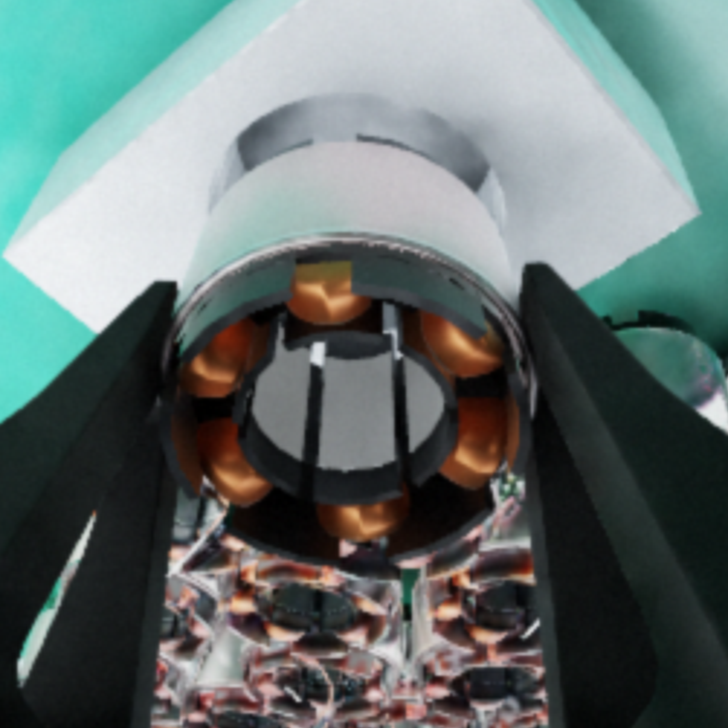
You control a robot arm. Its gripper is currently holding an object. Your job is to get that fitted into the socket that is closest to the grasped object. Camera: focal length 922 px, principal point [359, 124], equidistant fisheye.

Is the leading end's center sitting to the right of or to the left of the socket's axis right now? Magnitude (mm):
0 mm
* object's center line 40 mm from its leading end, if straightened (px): [326, 483]
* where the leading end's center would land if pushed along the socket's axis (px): [355, 224]
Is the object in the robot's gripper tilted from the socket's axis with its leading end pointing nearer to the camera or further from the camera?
further
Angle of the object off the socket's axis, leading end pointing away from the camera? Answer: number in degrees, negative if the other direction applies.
11
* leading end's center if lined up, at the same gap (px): [350, 263]
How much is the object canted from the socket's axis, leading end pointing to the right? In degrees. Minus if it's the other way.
-2
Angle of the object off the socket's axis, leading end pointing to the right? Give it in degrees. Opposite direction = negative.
-2
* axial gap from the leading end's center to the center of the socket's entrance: 10 mm
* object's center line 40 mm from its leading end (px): [345, 437]
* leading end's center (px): [351, 264]
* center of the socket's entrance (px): [355, 223]
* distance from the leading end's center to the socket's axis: 0 mm
